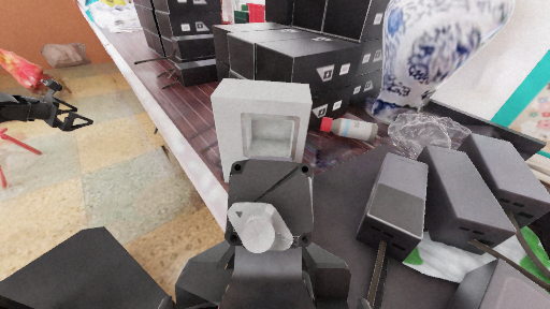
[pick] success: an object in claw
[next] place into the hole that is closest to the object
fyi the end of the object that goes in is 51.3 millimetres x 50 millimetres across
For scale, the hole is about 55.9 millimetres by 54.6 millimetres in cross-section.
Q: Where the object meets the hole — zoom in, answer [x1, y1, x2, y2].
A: [210, 80, 330, 200]
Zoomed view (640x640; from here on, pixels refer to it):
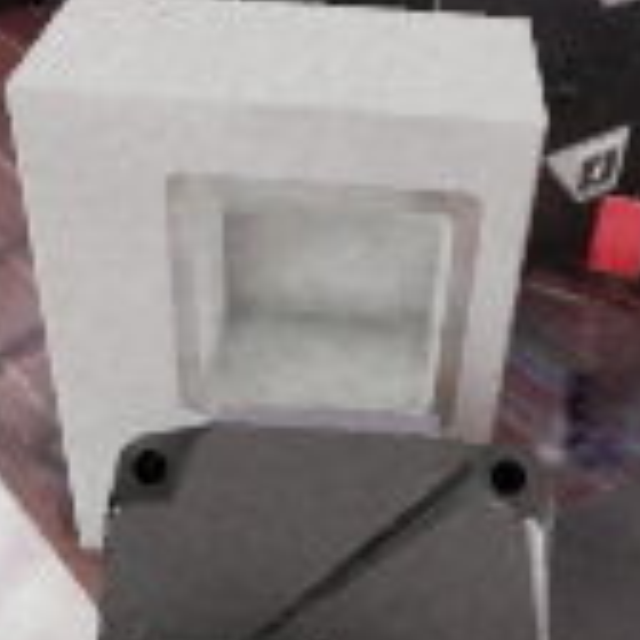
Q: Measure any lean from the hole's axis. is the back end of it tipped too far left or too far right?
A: right
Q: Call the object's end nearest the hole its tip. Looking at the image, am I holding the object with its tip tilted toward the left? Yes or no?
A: Yes
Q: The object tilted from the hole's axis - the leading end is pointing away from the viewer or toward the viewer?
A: toward
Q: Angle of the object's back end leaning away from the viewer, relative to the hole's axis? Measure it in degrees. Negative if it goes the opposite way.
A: 4.8
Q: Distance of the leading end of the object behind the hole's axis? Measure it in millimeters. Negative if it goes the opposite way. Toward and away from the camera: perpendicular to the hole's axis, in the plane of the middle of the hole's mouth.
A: 36
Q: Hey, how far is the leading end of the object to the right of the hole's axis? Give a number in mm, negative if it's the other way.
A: 5
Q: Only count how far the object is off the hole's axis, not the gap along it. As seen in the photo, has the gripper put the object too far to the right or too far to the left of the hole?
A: It has put it too far to the right.
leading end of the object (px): (318, 475)
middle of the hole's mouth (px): (319, 312)
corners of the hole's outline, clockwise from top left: (190, 195), (455, 215), (430, 414), (201, 396)
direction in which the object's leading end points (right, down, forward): [0.00, -0.71, 0.71]
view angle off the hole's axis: 35.6 degrees
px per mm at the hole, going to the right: 4.4
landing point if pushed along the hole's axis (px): (324, 433)
